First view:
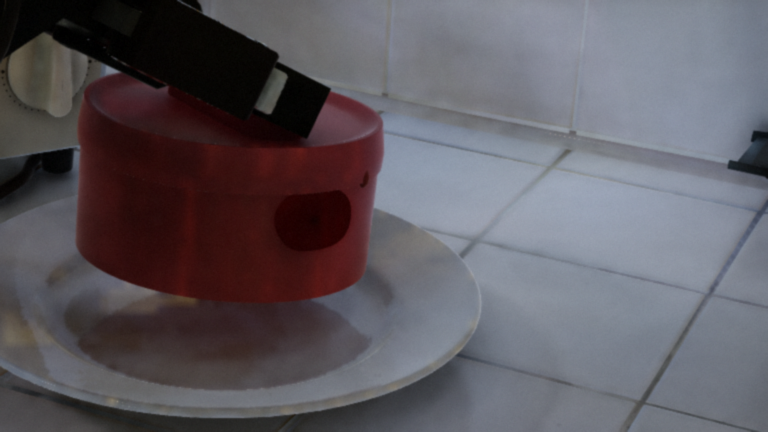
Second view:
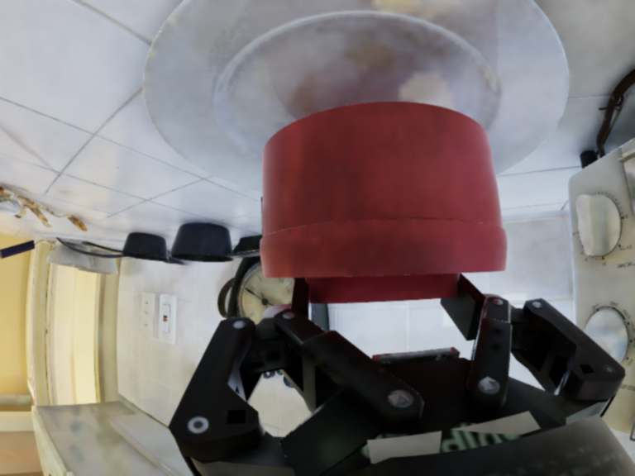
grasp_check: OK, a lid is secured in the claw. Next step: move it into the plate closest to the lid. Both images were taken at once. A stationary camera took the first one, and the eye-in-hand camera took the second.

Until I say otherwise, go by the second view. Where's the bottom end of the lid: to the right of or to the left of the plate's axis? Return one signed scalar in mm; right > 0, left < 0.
9

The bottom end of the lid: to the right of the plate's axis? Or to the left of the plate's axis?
Right

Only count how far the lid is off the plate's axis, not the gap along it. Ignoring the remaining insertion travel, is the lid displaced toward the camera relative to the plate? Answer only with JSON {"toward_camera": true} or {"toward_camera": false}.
{"toward_camera": false}

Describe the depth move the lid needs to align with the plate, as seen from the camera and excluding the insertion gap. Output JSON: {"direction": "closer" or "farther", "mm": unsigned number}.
{"direction": "closer", "mm": 10}

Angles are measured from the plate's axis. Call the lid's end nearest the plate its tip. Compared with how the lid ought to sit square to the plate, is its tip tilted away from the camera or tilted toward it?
Toward it

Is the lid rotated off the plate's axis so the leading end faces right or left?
Left

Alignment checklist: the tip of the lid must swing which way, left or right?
right
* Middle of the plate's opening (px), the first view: (216, 280)
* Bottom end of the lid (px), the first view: (222, 250)
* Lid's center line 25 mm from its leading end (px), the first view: (228, 192)
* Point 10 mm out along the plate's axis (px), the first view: (217, 258)
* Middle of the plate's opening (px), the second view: (358, 136)
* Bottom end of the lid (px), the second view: (376, 157)
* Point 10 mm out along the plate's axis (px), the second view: (358, 153)
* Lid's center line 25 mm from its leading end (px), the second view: (379, 203)
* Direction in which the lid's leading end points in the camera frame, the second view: [-0.02, -0.99, 0.11]
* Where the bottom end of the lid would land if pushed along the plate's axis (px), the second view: (375, 145)
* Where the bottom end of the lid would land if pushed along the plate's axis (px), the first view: (222, 266)

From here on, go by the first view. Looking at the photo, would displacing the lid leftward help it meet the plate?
Yes

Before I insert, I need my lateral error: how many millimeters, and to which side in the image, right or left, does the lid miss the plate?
2 mm, right
